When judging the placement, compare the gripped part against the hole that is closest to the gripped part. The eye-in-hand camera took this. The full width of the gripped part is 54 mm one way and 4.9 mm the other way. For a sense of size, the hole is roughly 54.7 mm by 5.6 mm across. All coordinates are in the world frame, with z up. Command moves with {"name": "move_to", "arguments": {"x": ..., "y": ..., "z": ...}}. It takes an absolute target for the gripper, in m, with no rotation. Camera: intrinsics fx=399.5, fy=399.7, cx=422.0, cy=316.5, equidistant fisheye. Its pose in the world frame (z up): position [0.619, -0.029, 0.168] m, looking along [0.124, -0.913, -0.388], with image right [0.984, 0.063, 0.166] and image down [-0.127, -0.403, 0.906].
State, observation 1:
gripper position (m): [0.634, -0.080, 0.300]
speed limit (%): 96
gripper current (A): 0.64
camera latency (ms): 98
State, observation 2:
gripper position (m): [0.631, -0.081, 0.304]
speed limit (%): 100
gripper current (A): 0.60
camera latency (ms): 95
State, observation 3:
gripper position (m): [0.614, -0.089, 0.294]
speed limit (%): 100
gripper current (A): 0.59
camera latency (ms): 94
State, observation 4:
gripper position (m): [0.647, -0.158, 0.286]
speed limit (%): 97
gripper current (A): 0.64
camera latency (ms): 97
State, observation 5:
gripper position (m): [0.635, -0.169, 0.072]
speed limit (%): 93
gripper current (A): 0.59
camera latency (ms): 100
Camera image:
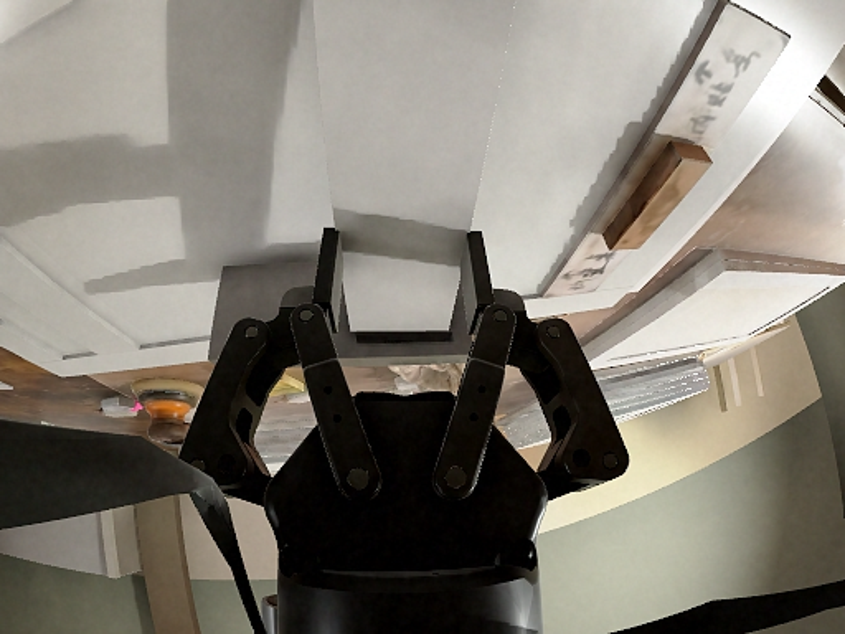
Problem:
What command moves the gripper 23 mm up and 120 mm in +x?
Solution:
{"name": "move_to", "arguments": {"x": 0.755, "y": -0.169, "z": 0.095}}

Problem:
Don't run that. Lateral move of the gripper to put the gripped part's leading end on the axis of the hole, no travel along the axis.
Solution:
{"name": "move_to", "arguments": {"x": 0.637, "y": -0.169, "z": 0.077}}

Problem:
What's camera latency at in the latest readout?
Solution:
100 ms

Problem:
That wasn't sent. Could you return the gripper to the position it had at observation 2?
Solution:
{"name": "move_to", "arguments": {"x": 0.631, "y": -0.081, "z": 0.304}}
